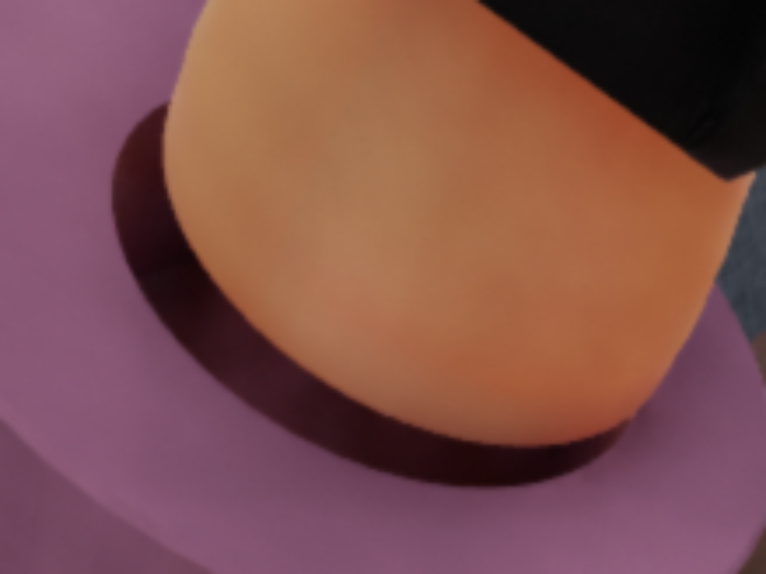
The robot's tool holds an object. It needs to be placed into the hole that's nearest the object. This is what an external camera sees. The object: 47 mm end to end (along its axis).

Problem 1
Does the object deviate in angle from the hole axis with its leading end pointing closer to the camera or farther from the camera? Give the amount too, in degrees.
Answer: 0°

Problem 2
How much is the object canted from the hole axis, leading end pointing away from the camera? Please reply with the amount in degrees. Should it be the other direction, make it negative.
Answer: 0

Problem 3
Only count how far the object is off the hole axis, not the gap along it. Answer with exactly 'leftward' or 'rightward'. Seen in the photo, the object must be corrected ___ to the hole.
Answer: leftward

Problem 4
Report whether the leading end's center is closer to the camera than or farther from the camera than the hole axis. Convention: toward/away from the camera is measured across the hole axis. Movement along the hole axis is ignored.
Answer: Farther

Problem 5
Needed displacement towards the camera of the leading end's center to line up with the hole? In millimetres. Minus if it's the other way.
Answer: 2
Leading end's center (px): (437, 256)
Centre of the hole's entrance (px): (407, 282)
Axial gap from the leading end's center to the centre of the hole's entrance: 2 mm
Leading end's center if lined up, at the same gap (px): (415, 263)
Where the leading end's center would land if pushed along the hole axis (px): (429, 276)
